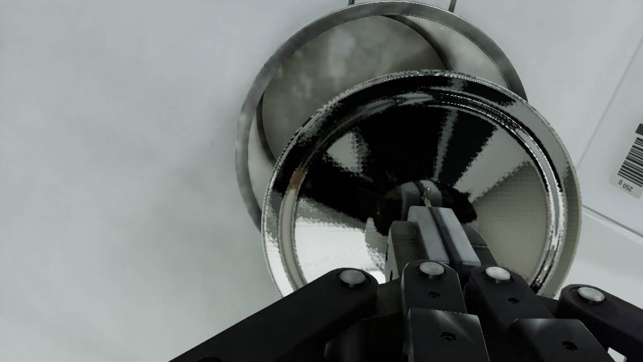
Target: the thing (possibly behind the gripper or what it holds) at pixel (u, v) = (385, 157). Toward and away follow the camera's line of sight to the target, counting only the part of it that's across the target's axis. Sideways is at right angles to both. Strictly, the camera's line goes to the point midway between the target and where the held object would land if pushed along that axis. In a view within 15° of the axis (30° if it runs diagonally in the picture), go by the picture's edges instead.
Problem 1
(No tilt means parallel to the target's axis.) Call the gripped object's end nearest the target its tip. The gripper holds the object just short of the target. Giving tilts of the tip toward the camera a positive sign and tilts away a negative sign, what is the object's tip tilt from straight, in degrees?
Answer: -4°

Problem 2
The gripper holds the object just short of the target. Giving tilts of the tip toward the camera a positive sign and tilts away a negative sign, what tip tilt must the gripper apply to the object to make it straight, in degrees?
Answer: +4°
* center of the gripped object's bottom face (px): x=419, y=230
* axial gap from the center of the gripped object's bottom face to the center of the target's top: 10.5 mm

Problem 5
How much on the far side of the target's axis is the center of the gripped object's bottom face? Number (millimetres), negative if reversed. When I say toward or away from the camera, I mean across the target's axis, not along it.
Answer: 23.2

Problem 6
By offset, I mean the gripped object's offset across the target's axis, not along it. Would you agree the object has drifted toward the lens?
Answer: No
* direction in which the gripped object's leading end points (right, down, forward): [0.01, -0.29, 0.96]
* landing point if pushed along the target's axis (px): x=412, y=217

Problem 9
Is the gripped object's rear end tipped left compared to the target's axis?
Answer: yes

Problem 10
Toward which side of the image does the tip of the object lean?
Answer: Right
